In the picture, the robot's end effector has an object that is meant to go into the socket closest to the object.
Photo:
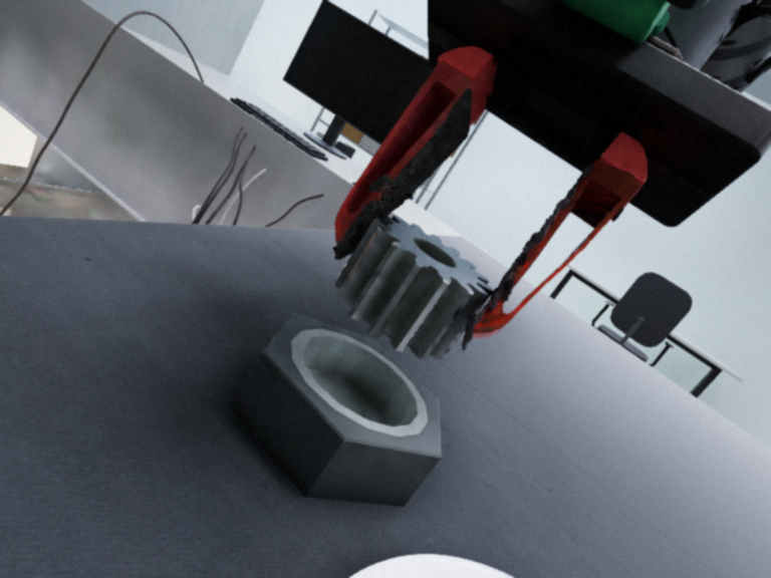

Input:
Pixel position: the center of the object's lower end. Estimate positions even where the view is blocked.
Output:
[392, 315]
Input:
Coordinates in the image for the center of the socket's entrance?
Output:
[361, 377]
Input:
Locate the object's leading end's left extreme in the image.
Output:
[337, 278]
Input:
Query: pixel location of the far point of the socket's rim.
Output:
[375, 355]
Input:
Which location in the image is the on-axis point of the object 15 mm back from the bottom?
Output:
[417, 278]
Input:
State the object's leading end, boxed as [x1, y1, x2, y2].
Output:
[334, 276, 447, 360]
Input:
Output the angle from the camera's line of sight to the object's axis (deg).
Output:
68
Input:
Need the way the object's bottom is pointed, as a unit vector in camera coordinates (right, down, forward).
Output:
[-0.51, 0.79, 0.34]
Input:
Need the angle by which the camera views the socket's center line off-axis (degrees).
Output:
64
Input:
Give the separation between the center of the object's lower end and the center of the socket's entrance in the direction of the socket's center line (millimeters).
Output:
23
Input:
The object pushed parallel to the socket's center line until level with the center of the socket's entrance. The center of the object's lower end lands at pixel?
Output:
[356, 369]
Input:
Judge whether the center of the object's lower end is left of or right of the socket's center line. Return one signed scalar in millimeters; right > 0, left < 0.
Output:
-3
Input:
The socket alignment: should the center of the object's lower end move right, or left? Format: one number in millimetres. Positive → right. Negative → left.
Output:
3
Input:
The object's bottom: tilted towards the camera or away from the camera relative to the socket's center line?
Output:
Away
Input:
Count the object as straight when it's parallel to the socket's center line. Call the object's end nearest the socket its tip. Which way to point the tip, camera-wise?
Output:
Toward the camera.
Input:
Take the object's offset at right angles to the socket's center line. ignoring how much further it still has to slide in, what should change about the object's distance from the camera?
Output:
make it closer
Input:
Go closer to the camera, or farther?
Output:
Closer.
